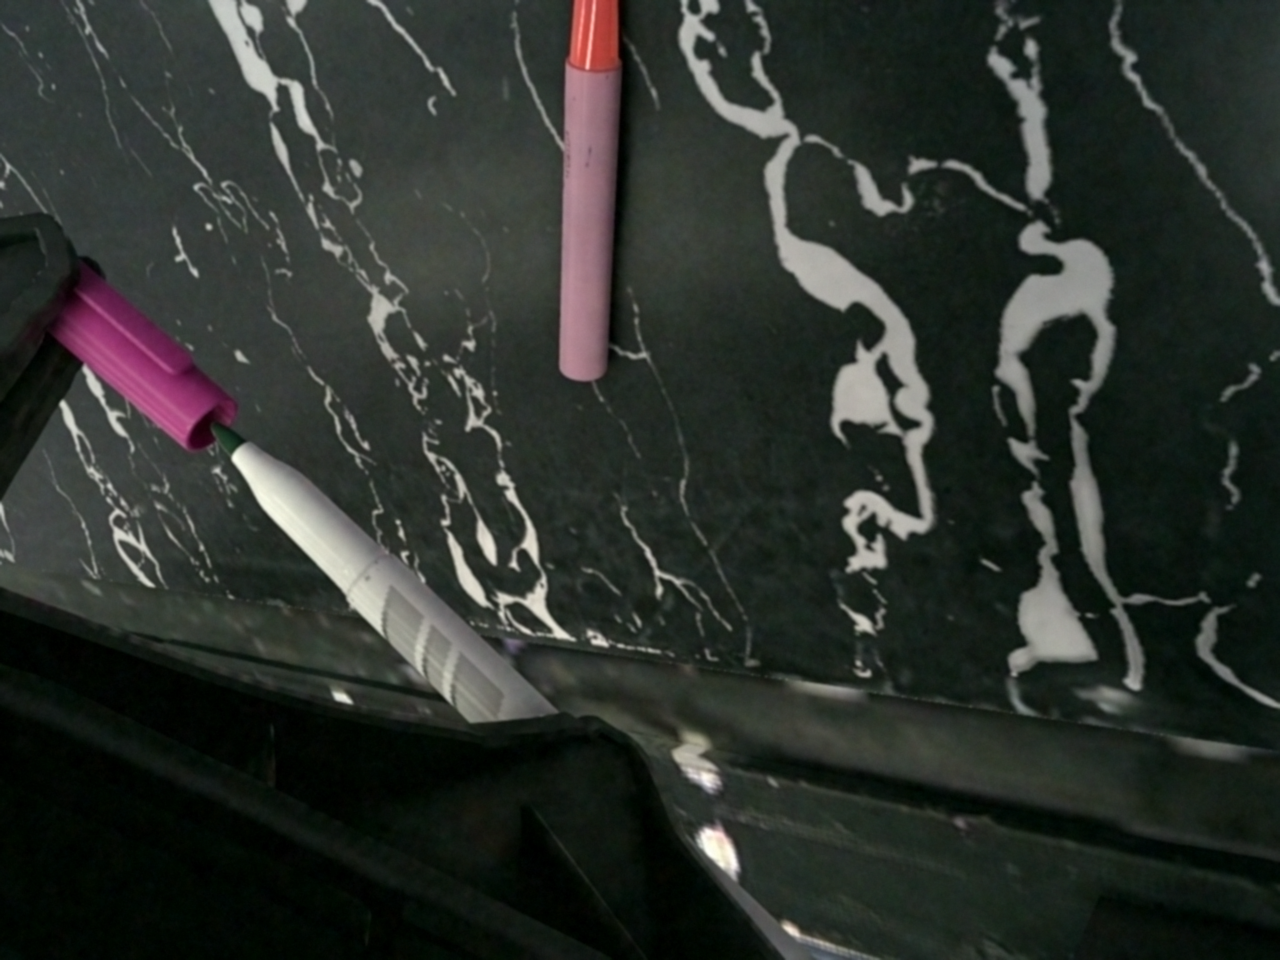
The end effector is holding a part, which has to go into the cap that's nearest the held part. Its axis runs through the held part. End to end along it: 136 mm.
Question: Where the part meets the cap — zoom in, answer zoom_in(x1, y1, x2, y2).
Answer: zoom_in(160, 370, 380, 590)
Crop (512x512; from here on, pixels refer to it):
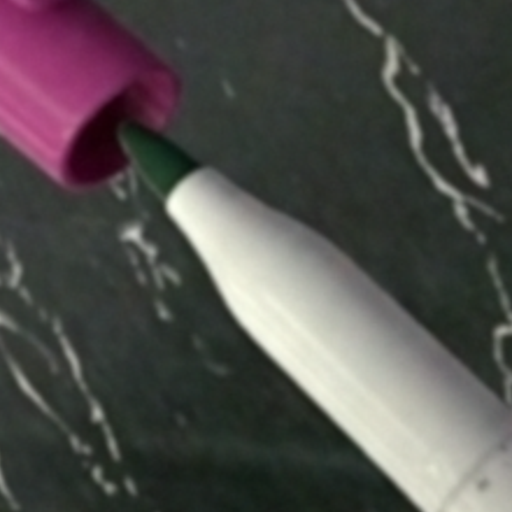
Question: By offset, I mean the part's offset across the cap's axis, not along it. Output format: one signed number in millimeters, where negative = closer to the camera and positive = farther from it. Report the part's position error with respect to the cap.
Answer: -1.0
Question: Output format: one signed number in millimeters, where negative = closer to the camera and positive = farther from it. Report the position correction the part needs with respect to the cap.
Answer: 1.0
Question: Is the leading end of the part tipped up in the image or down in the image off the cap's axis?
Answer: Up
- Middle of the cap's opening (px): (122, 129)
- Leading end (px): (123, 123)
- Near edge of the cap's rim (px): (98, 109)
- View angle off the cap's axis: 65°
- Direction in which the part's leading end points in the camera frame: [-0.73, -0.66, 0.17]
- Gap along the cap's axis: 0.2 mm
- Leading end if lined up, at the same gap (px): (124, 131)
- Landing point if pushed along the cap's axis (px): (120, 121)
